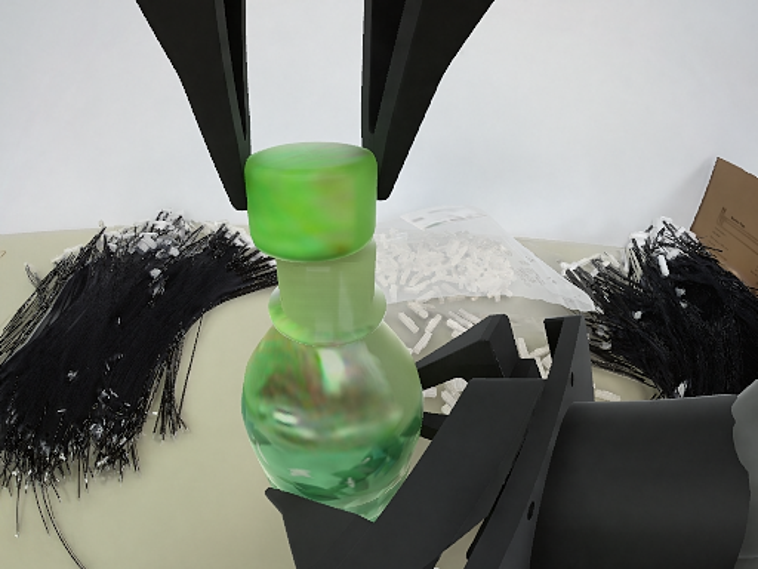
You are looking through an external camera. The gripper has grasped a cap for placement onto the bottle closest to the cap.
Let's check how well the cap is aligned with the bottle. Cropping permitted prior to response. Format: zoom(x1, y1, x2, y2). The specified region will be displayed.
zoom(190, 120, 440, 370)
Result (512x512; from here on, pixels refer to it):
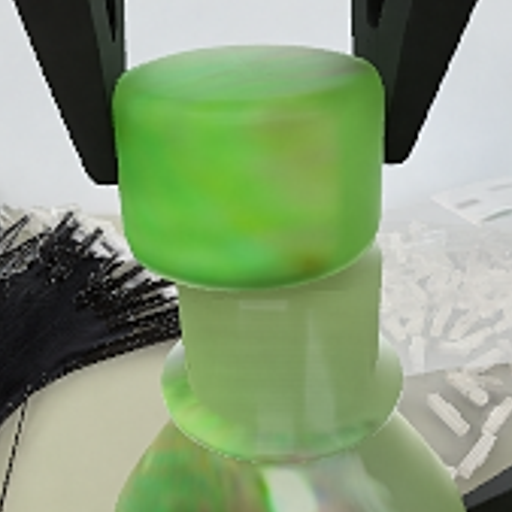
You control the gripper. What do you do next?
Shift the cap 3 mm right and 3 mm towards the camera. Then slide it straight on.
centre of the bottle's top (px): (278, 253)
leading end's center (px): (252, 226)
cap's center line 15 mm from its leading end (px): (248, 103)
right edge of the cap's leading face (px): (378, 222)
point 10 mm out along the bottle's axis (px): (277, 172)
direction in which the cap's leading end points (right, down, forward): [-0.05, 0.82, 0.57]
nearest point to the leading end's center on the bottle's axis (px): (278, 238)
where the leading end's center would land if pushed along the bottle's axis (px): (252, 240)
